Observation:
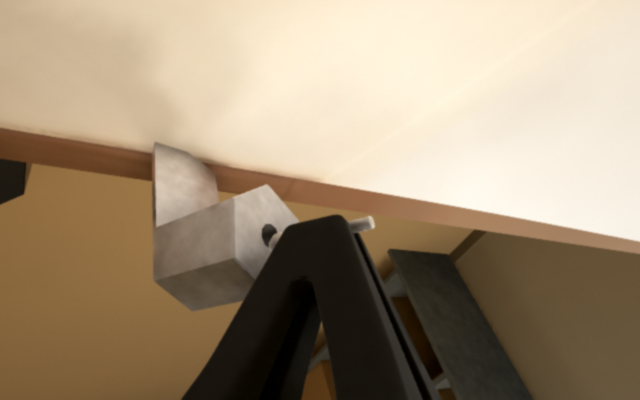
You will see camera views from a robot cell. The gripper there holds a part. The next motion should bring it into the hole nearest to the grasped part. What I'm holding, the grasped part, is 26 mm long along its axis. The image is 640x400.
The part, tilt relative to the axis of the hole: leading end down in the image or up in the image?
Up

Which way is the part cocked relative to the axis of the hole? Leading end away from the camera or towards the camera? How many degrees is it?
4° towards

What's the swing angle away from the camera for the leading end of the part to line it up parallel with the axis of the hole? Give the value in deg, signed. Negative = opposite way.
4

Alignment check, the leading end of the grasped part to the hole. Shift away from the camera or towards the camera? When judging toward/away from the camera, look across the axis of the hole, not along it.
Away

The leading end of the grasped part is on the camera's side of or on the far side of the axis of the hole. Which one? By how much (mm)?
4.2 mm to the camera's side

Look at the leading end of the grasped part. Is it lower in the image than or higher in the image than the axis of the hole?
Lower

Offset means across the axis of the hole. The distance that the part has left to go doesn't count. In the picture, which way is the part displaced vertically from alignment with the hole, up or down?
Down

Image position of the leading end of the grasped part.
[272, 246]

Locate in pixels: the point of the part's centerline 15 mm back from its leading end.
[327, 233]

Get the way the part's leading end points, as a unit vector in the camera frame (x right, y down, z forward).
[-0.86, 0.24, 0.44]

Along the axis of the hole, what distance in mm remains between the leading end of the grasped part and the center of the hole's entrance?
3.2 mm

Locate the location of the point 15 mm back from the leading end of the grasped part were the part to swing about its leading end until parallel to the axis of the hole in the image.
[324, 231]

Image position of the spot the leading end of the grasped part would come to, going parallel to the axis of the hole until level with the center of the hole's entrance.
[263, 249]
